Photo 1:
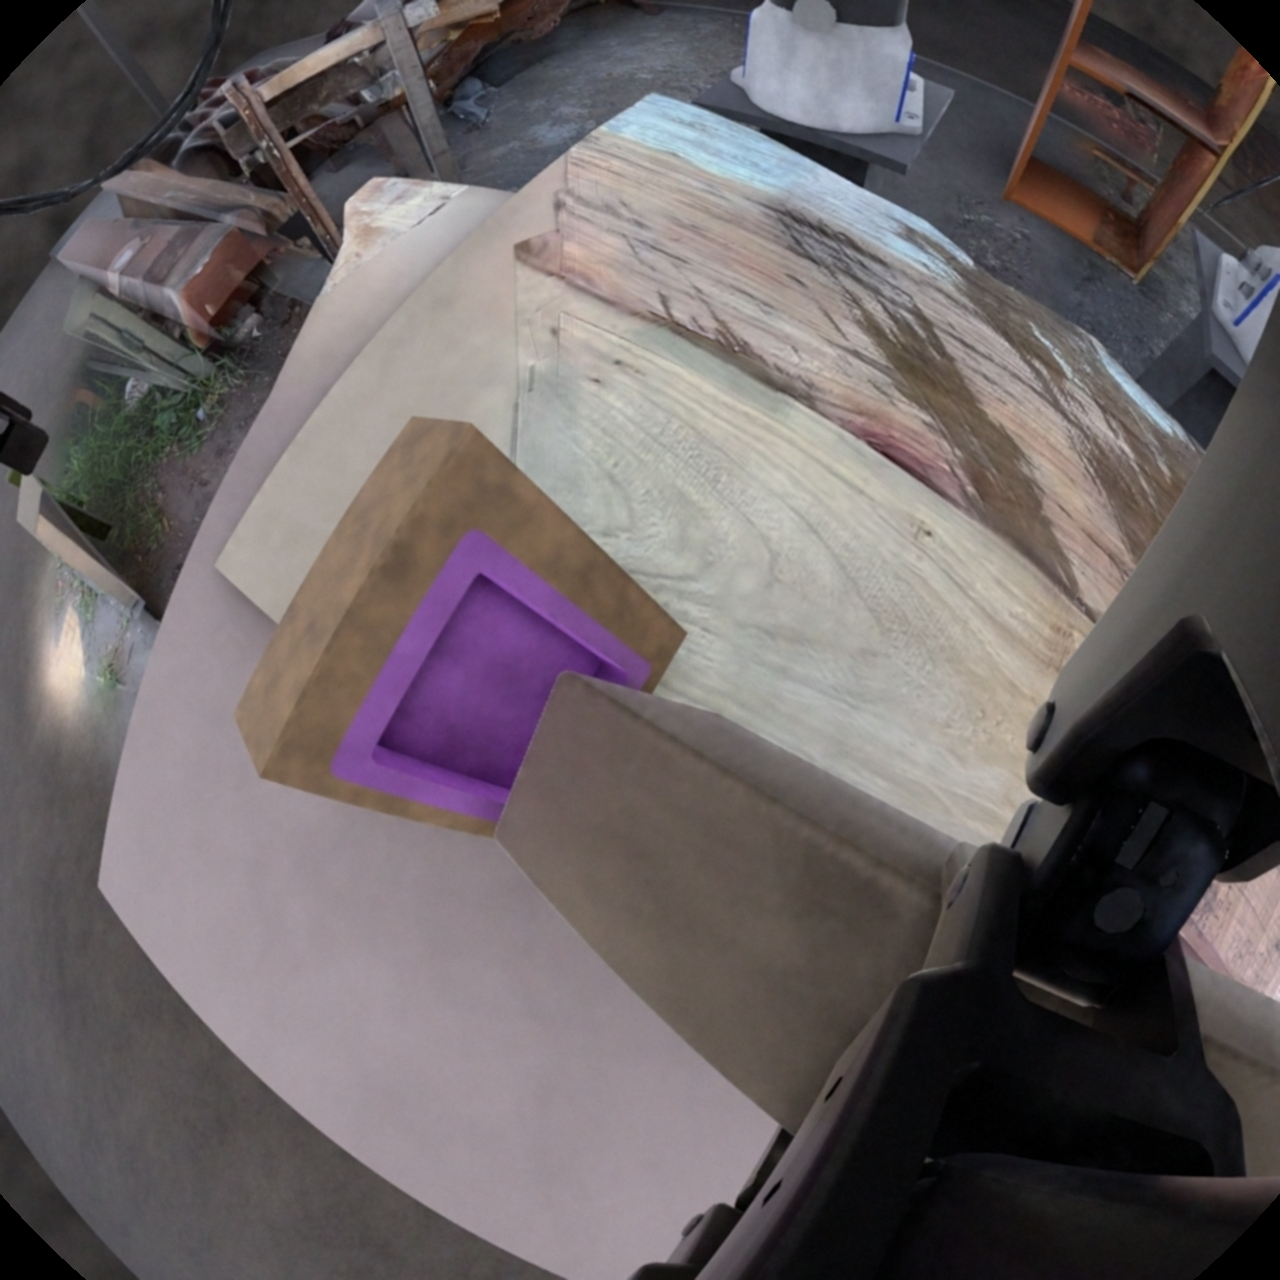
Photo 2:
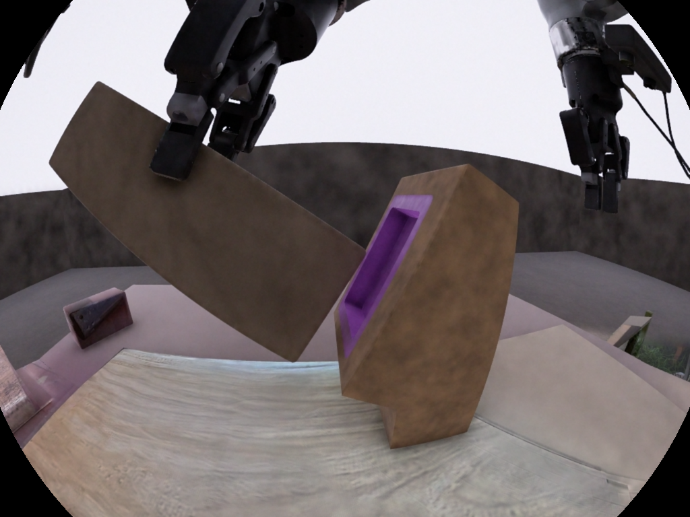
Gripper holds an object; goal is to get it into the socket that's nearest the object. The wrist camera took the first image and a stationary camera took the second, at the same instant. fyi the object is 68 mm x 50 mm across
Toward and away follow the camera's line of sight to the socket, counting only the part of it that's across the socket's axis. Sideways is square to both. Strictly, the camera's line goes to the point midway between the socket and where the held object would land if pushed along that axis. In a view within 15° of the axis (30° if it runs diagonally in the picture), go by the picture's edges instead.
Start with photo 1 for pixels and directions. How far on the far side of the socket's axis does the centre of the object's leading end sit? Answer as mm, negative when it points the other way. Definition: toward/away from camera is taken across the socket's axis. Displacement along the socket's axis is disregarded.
30.4

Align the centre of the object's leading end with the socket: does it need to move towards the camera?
yes

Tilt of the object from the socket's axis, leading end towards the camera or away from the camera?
away

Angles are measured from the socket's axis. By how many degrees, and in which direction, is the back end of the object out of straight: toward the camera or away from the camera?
8°, toward the camera

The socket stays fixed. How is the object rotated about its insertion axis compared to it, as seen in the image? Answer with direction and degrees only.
counterclockwise 12 degrees

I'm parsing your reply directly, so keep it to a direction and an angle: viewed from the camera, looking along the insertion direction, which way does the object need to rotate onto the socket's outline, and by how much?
clockwise 12°
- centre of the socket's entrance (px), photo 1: (517, 712)
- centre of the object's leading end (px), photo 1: (614, 770)
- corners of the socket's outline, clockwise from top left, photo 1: (481, 566), (631, 674), (546, 815), (367, 760)
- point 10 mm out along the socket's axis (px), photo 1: (540, 729)
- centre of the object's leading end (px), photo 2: (326, 300)
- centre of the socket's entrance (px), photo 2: (375, 265)
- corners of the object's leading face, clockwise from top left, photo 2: (349, 250), (369, 252), (295, 365), (295, 333)
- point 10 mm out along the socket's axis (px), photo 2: (359, 258)
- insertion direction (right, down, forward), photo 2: [0.90, 0.41, 0.17]
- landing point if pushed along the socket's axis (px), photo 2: (350, 310)
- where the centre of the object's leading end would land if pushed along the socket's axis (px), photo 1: (578, 745)
